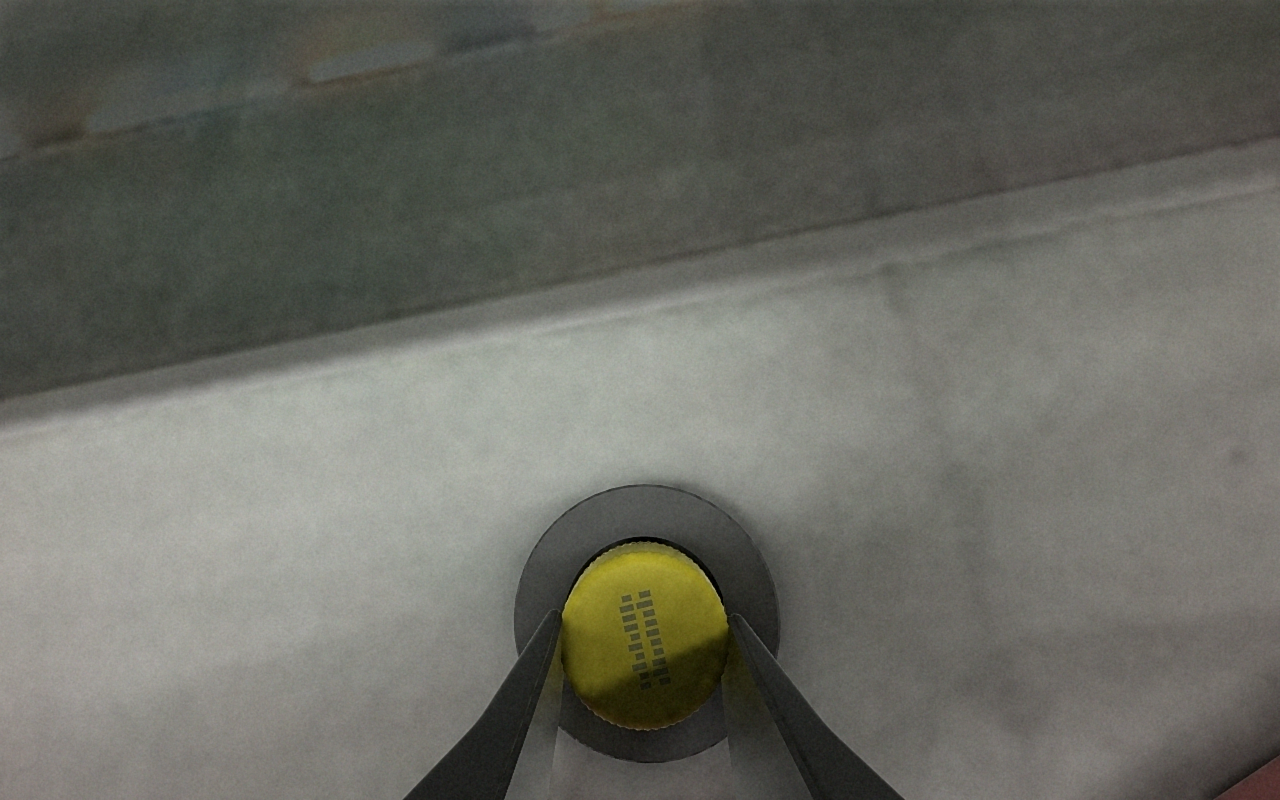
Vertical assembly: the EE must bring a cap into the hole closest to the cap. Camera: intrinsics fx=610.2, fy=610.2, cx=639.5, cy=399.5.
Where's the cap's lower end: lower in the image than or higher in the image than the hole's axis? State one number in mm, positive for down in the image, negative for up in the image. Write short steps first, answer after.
Leading end at (643, 618), hole at (644, 619)
Gap along the axis ≈ 1.5 mm
Pushed straight in, it lands at (644, 616)
Its miss has a component of 2.8 px up in the image
Scale that way ≈ 4.9 px/mm
Offset = 2.8 / 4.9 = 0.6 mm
Answer: -0.6
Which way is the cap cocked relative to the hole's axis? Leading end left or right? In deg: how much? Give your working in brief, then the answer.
Leading end at (643, 618)
10 mm back along its center line: (643, 629)
If it were straight, that would be at (639, 628)
The difference has a component of 4.4 px right
At about 5.13 px/mm, that's 4.4 / 5.13 = 0.9 mm
Its rear end leans asin(0.9 / 10) = 5° that way, so its leading end points left
Answer: Left, 5°
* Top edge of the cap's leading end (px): (643, 541)
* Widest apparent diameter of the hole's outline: 170 px
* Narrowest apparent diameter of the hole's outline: 161 px
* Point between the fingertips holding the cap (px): (638, 623)
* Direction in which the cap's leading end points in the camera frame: [0.00, 0.14, 0.99]
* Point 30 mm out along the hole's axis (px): (630, 657)
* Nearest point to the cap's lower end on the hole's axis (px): (643, 621)
